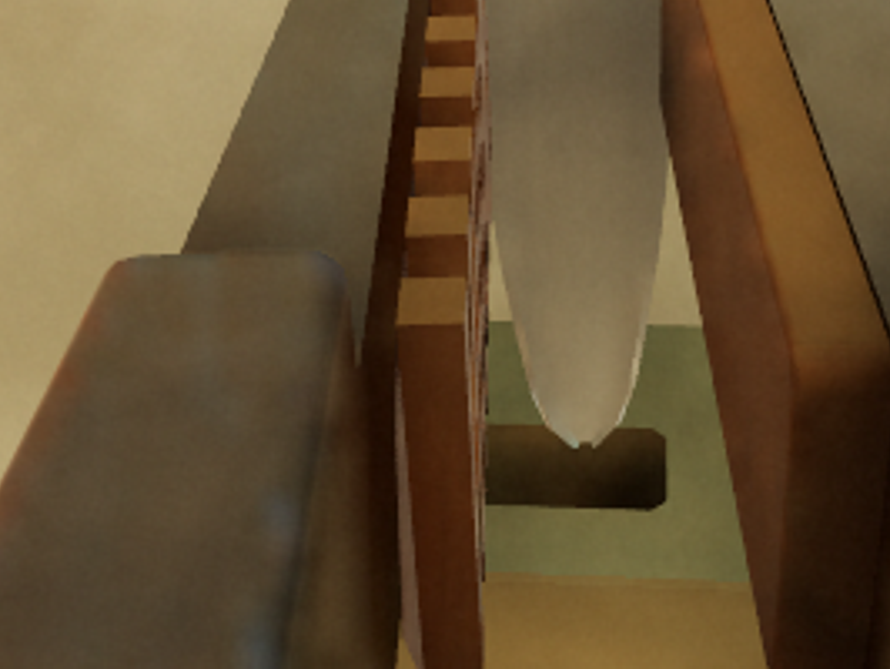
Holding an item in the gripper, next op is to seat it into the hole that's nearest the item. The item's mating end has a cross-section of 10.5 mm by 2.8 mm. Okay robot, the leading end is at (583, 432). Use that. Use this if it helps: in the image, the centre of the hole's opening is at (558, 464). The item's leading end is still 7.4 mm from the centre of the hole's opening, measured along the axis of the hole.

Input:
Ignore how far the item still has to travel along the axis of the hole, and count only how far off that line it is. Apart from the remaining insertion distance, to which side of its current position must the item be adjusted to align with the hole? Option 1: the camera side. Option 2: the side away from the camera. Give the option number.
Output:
2

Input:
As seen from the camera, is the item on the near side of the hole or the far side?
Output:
near

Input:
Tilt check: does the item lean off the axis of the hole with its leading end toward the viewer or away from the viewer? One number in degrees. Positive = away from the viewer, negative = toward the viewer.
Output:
-5

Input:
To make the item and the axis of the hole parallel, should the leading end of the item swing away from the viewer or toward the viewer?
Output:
Away

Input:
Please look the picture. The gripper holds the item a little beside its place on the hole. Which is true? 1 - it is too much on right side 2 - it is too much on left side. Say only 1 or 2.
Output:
1

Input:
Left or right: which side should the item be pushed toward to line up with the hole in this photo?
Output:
left

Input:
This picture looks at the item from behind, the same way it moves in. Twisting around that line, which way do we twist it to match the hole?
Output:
Clockwise.

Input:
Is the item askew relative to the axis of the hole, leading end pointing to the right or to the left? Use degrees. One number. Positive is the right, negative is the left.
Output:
0

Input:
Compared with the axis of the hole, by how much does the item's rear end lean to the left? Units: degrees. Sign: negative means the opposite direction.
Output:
0

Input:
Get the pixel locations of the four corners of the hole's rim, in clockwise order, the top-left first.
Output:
(458, 422), (666, 428), (667, 511), (443, 503)

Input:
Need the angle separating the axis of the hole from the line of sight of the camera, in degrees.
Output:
43 degrees

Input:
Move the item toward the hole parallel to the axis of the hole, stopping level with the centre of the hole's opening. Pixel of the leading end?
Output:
(585, 519)

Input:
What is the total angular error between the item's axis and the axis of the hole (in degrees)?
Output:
5 degrees
